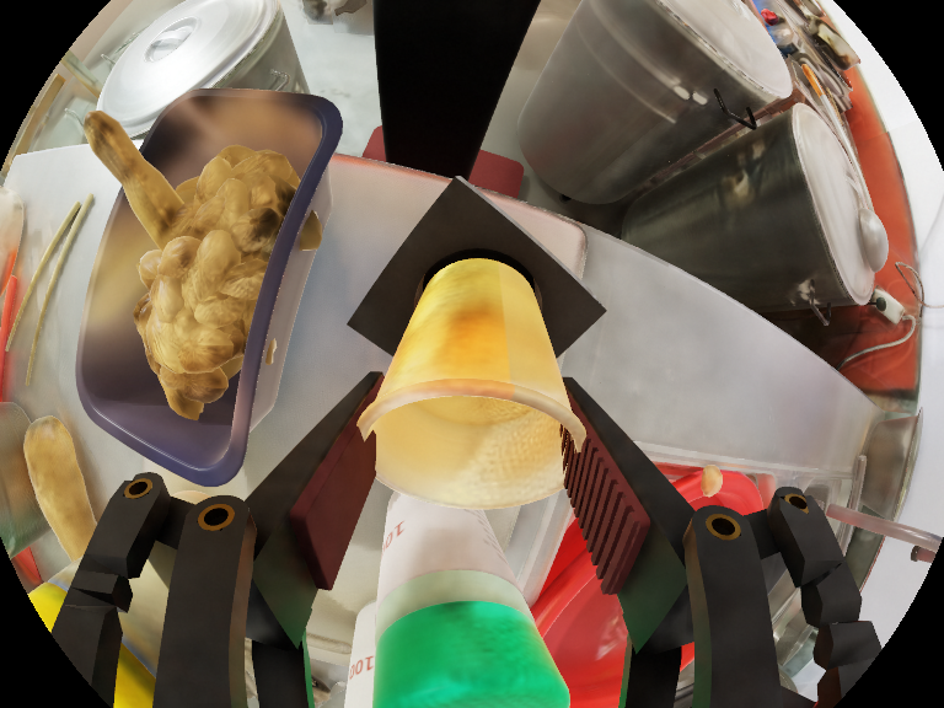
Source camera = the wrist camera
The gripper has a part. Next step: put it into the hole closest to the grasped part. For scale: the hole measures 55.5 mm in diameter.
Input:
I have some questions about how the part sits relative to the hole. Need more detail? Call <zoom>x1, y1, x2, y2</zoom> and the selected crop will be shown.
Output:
<zoom>280, 130, 670, 520</zoom>
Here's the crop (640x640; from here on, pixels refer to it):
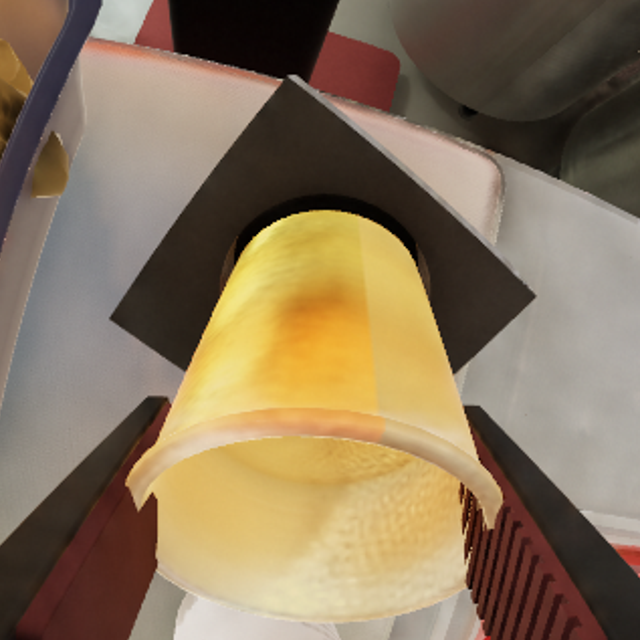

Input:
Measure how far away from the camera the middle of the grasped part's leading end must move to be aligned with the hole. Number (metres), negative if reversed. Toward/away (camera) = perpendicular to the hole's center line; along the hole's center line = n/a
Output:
0.0051

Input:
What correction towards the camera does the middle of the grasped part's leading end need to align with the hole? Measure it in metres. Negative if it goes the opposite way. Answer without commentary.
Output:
-0.0051

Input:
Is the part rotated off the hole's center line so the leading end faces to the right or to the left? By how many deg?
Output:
1° right

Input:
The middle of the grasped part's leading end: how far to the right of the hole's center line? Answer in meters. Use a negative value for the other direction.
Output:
0.0003

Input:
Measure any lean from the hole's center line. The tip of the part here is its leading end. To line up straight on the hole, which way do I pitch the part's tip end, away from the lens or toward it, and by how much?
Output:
Away from the lens, 12°

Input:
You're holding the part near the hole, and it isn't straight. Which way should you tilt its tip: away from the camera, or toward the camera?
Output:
away
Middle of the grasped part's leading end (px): (326, 290)
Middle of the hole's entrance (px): (324, 298)
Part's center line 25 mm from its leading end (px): (322, 357)
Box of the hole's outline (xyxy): [219, 194, 430, 388]
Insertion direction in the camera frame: [0.03, -0.50, 0.86]
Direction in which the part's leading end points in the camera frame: [0.05, -0.67, 0.74]
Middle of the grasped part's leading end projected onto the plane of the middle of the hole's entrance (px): (326, 279)
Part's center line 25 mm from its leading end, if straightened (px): (325, 337)
